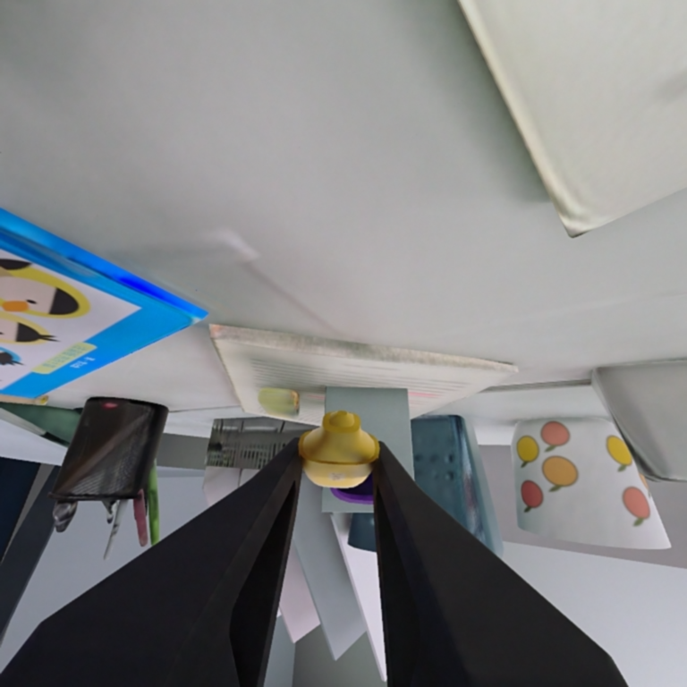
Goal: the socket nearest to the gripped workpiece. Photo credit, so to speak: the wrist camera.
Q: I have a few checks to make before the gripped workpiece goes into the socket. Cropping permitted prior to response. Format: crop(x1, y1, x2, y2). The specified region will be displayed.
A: crop(230, 380, 430, 580)
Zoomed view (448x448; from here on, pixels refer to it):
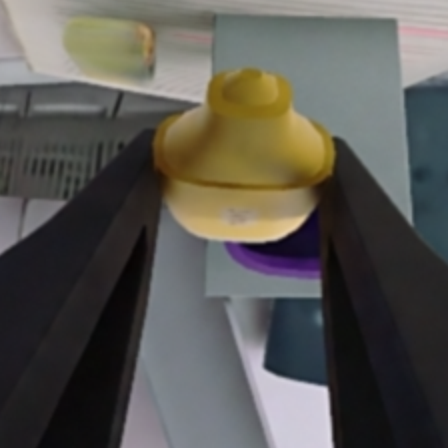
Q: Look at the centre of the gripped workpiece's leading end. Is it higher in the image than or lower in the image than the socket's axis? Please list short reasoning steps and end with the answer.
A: Leading end at (237, 213), socket at (304, 229)
Gap along the axis ≈ 9.5 mm
Pushed straight in, it lands at (236, 212)
Its miss has a component of 17.3 px toward the top of the picture
Scale that way ≈ 4.58 px/mm
Offset = 17.3 / 4.58 = 3.8 mm
Final answer: higher
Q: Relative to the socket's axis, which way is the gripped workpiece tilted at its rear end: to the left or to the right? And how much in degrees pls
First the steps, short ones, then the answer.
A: Leading end at (237, 213)
50 mm back along its center line: (241, 173)
If it were straight, that would be at (247, 226)
The difference has a component of 5.5 px to the left
At about 6.23 px/mm, that's 5.5 / 6.23 = 0.9 mm
Its rear end leans asin(0.9 / 50) = 1° that way, so its leading end points to the right
Final answer: left, 1 degree
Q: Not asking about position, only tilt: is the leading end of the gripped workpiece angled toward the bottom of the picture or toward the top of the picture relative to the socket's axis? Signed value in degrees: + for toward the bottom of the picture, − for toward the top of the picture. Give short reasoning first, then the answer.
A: Leading end at (237, 213)
50 mm back along its center line: (241, 173)
If it were straight, that would be at (247, 226)
The difference has a component of 52.4 px toward the top of the picture
At about 6.81 px/mm, that's 52.4 / 6.81 = 7.7 mm
Its rear end leans asin(7.7 / 50) = 9° that way, so its leading end points toward the bottom of the picture
Final answer: 9
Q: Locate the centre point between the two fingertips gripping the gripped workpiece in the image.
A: (241, 162)
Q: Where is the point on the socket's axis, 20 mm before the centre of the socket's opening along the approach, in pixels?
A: (315, 235)
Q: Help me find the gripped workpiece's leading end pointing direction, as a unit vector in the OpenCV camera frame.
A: [-0.03, 0.52, 0.86]
